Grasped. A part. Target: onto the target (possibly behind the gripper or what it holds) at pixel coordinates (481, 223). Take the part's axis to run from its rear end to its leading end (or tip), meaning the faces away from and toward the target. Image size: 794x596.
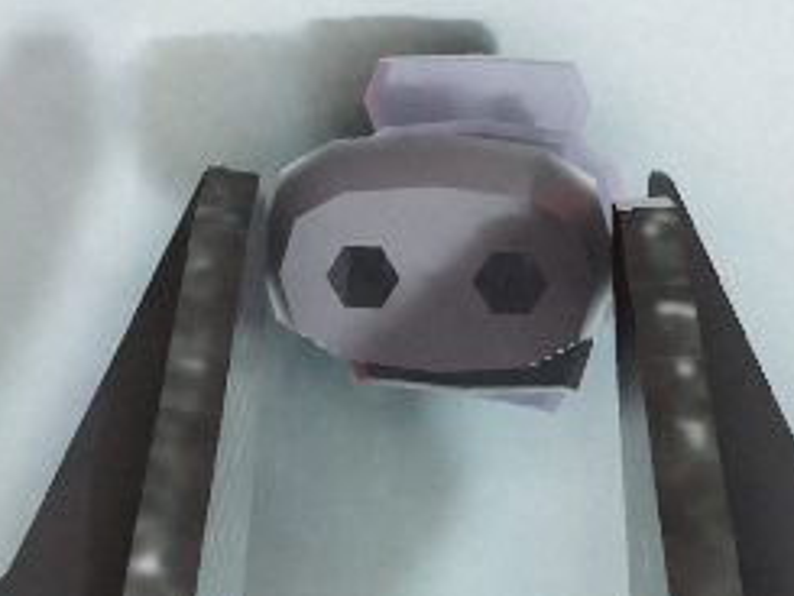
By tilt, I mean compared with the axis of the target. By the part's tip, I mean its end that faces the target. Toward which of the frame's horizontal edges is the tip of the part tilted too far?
Toward the top edge

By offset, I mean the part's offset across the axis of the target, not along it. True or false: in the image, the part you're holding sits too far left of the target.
True

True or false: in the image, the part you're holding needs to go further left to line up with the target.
False
